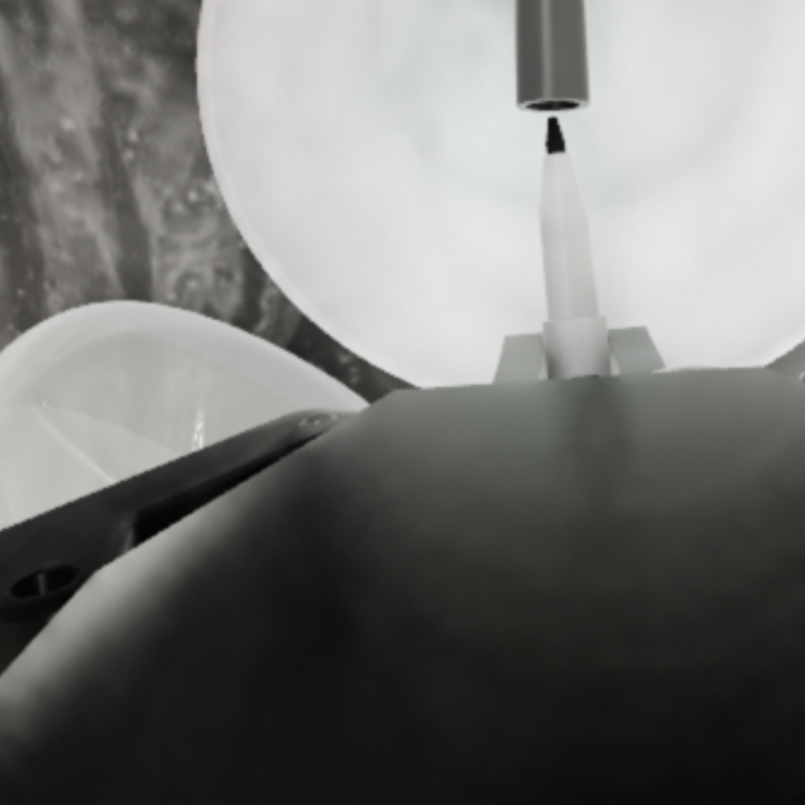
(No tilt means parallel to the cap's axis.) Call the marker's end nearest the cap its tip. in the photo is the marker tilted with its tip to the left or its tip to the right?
left
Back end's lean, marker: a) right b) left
a
